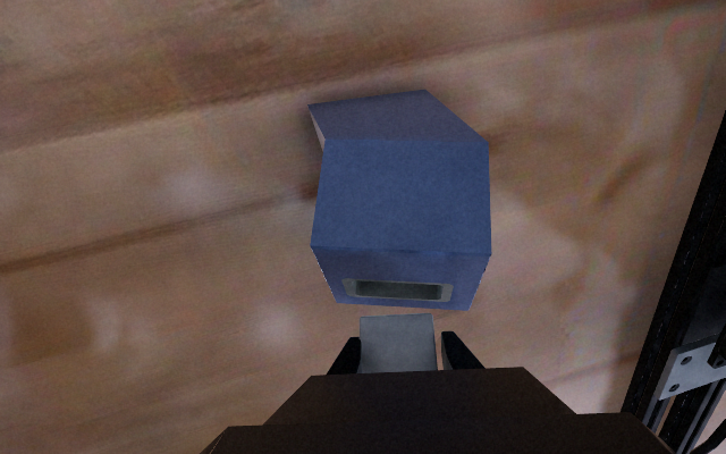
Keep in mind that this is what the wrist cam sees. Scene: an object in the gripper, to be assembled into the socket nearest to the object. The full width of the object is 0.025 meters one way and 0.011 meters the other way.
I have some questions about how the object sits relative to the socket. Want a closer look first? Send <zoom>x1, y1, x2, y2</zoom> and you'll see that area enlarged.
<zoom>290, 220, 450, 380</zoom>
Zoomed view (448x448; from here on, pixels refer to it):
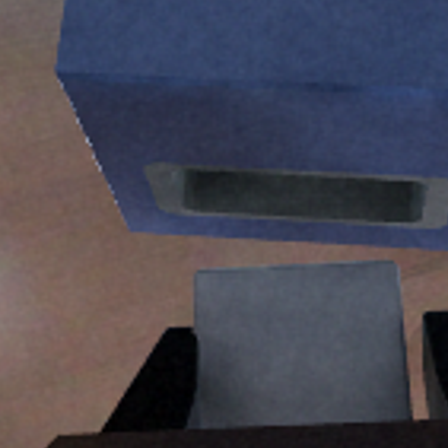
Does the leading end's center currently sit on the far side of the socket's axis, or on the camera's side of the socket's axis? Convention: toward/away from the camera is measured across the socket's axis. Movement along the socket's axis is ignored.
Far side
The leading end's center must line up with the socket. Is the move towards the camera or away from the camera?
Towards
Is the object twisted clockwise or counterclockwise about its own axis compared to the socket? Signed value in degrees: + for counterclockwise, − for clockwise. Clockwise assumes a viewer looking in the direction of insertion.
0
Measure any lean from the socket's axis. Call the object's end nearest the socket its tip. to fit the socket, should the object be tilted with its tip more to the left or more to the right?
right
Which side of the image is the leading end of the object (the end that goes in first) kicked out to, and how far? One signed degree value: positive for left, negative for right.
7°
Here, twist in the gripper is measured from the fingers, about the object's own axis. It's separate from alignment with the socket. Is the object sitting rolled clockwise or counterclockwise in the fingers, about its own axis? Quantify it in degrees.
2° counterclockwise
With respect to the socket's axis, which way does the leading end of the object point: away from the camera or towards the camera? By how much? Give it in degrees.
1° towards
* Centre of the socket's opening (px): [299, 197]
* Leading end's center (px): [295, 272]
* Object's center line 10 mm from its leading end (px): [300, 354]
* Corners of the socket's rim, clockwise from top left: [169, 168], [428, 182], [420, 224], [183, 210]
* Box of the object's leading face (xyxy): [190, 256, 398, 287]
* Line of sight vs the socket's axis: 72°
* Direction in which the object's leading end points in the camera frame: [-0.03, -0.91, 0.41]
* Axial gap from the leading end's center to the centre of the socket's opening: 8.1 mm
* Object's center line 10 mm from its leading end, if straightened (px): [290, 353]
